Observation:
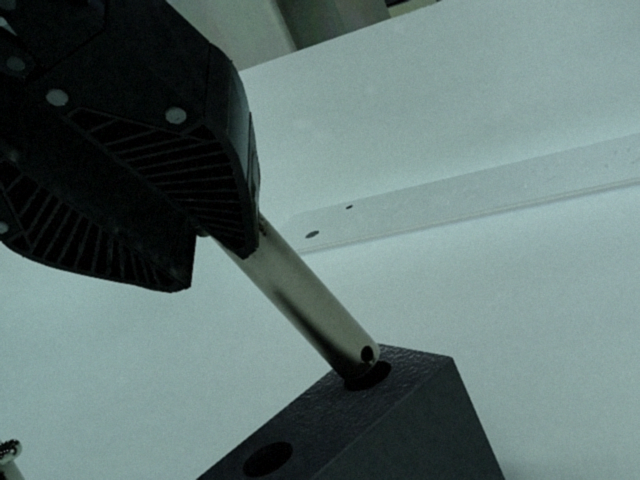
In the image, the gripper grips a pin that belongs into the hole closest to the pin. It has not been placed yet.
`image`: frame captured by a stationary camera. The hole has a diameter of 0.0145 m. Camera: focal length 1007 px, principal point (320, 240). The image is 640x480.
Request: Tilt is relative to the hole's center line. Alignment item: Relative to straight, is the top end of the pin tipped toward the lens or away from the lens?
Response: The top end is tipped 7.0° toward the lens.
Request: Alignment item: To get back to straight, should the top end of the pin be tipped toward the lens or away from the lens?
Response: The top end should be tipped 7.0° away from the lens.
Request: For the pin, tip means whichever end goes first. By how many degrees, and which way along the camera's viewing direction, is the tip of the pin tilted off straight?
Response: 7.0° away from the camera
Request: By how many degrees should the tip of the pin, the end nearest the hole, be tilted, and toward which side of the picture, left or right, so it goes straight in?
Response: 14.7° to the left
